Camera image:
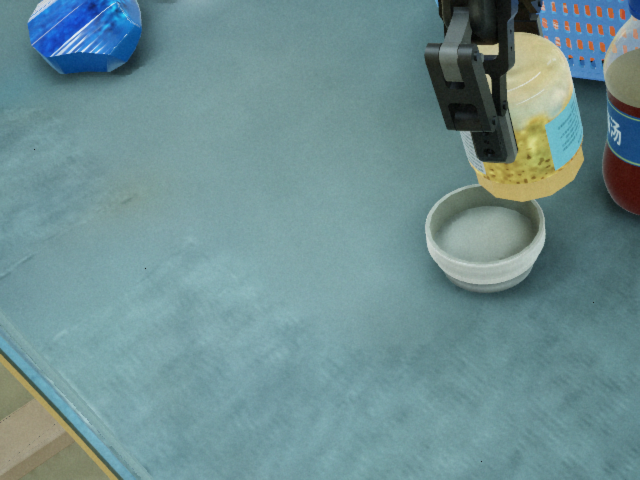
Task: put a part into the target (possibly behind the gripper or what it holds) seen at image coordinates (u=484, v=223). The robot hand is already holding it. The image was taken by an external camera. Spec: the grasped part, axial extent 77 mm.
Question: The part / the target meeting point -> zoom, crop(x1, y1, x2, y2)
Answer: crop(270, 0, 640, 370)
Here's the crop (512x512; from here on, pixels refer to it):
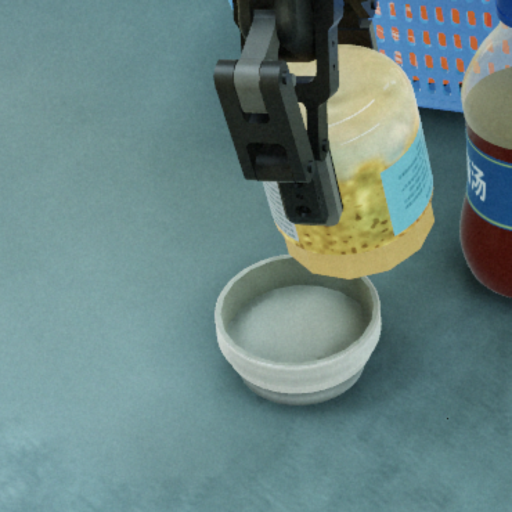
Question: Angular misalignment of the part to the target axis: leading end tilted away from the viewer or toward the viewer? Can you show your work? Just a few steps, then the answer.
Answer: If it were straight, the part would be seen about 48° from end-on
It's seen about 46° from end-on
Its tail end leans 48 - 46 = 2° toward the viewer, so its leading end points away from the viewer
=> away
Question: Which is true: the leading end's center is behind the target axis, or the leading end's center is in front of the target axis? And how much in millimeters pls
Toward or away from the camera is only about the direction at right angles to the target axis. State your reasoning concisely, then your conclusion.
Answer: Leading end at (358, 224), target at (297, 308)
Gap along the axis ≈ 32.2 mm
Pushed straight in, it lands at (362, 280)
Its miss has a component of 23.8 px away from the viewer
Scale that way ≈ 1.63 px/mm
Offset = 23.8 / 1.63 = 14.6 mm
=> behind, 14.6 mm
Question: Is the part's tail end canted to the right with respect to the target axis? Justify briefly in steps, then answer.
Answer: Leading end at (358, 224)
50 mm back along its center line: (336, 136)
If it were straight, that would be at (353, 131)
The difference has a component of 16.8 px to the left
At about 2.52 px/mm, that's 16.8 / 2.52 = 6.7 mm
Its tail end leans asin(6.7 / 50) = 8° that way, so its leading end points to the right
=> no
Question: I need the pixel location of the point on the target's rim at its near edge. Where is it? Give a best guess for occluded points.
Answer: (300, 363)
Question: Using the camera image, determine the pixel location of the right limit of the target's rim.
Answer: (374, 303)
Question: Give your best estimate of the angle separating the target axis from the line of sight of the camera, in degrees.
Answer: 46°
